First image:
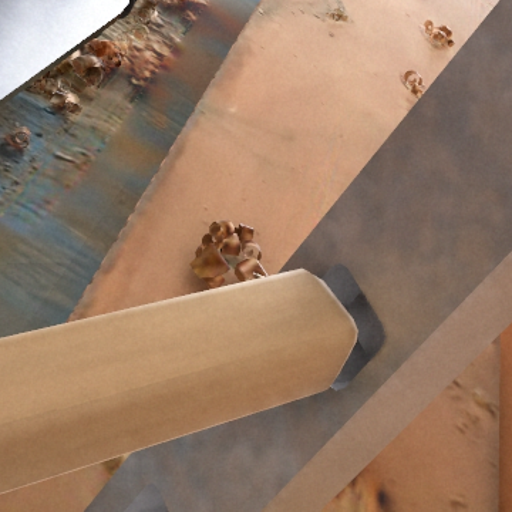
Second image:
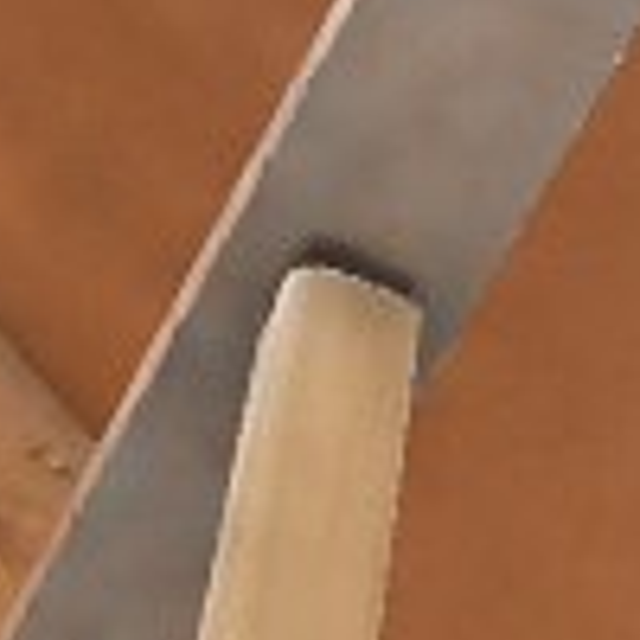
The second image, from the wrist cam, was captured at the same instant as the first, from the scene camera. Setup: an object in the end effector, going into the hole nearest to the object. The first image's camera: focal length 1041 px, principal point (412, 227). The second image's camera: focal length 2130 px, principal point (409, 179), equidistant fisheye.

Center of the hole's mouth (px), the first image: (338, 326)
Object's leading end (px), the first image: (325, 326)
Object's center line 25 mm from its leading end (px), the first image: (216, 356)
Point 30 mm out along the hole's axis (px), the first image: (218, 336)
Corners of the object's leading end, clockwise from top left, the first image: (314, 264), (366, 330), (335, 388), (287, 322)
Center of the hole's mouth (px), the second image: (342, 311)
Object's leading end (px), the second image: (340, 320)
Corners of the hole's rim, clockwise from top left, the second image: (309, 224), (437, 288), (375, 395), (248, 333)
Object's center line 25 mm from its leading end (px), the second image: (322, 432)
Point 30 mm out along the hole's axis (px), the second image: (331, 406)
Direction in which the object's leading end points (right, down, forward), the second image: [0.07, -0.53, 0.85]
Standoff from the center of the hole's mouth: 3.7 mm
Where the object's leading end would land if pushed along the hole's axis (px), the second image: (342, 309)
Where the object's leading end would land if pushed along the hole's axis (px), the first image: (338, 325)

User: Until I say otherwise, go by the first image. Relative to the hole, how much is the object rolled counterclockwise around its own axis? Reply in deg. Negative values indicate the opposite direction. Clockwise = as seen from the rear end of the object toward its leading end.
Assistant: +6.1

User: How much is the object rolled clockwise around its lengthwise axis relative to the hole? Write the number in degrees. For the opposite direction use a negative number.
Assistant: -6.1

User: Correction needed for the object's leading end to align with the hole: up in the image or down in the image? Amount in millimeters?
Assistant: 0.3 mm down

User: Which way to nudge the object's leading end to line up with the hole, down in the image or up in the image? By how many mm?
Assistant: 0.3 mm down

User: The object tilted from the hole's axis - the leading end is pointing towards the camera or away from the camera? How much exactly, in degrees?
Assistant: 7.9° towards

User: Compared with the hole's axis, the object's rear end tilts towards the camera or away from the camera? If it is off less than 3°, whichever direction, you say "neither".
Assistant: Away

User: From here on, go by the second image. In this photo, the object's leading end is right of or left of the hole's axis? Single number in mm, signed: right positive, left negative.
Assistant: -0.1
